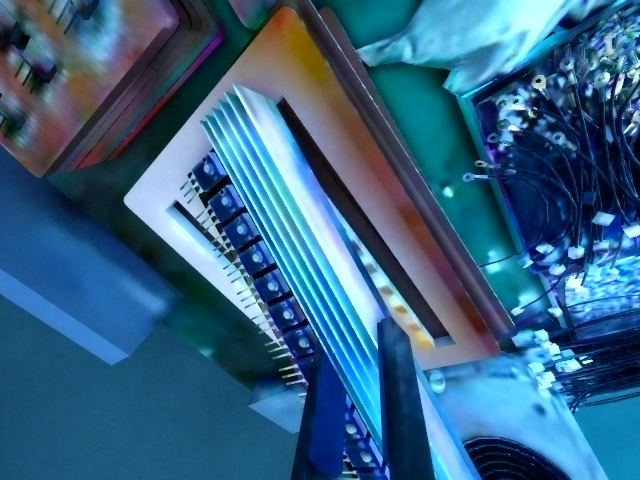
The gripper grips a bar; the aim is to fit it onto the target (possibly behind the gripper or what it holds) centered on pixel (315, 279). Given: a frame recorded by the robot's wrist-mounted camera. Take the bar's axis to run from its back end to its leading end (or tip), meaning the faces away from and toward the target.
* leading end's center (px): [330, 321]
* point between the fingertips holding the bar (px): [360, 339]
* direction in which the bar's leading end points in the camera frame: [0.41, -0.22, 0.89]
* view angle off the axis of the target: 44°
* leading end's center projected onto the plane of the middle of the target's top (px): [341, 269]
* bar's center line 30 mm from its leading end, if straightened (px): [321, 364]
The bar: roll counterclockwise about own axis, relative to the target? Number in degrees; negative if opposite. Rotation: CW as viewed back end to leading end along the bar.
0
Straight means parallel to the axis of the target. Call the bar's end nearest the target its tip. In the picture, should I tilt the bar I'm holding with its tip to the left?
Yes
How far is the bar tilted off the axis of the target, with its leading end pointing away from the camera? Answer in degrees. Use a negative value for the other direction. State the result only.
15
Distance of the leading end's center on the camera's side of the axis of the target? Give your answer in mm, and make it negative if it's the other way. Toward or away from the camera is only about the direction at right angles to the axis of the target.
18.3
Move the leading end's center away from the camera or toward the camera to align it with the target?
away
